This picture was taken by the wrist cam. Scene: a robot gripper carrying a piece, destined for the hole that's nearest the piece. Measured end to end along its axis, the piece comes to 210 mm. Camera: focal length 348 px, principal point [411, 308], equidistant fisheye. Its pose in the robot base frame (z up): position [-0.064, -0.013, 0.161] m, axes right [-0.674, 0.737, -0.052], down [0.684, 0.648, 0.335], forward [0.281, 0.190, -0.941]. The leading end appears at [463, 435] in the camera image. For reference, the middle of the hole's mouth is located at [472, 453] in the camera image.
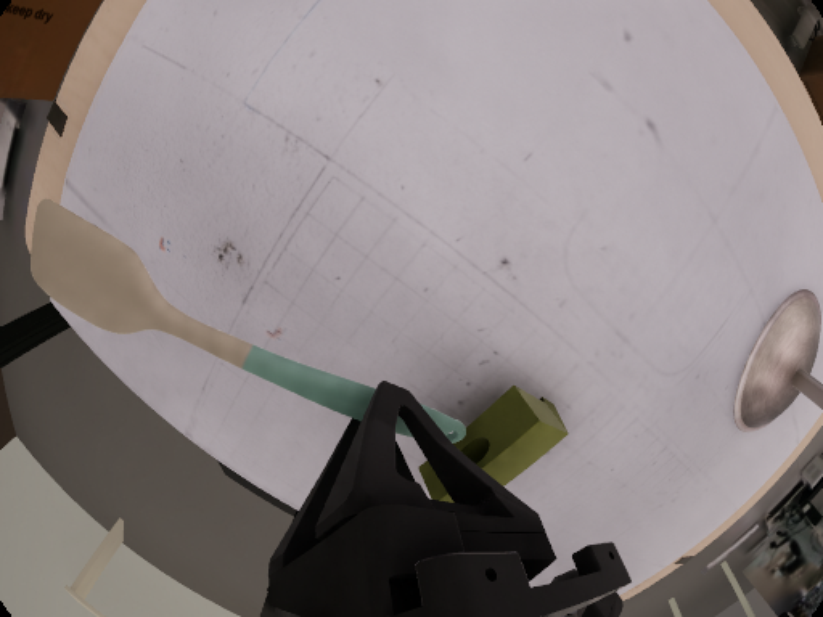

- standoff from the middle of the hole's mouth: 13.2 mm

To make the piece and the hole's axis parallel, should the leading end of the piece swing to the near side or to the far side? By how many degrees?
12° to the far side

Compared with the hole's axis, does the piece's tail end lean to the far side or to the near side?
far side

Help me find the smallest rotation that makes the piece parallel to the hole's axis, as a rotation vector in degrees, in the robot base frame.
[-9, -3, -7]

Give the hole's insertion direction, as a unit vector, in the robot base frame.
[0.00, 0.90, -0.44]
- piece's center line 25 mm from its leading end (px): [423, 423]

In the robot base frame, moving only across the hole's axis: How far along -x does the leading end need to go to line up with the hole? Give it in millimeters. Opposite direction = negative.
-6.4

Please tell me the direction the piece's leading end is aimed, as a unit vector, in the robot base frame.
[-0.13, 0.95, -0.30]

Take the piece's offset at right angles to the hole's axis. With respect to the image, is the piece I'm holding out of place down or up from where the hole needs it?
up

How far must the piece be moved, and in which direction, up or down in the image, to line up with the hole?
7.8 mm down
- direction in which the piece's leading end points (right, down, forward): [0.80, 0.42, 0.42]

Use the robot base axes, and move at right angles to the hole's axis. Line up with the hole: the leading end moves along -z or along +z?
+z

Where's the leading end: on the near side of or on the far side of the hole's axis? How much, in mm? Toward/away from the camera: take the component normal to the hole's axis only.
1.2 mm to the near side
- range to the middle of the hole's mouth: 18.6 cm
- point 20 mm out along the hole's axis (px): [448, 448]

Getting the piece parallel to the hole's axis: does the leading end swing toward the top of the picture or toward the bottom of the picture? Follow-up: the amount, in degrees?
1° up
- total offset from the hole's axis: 7.9 mm
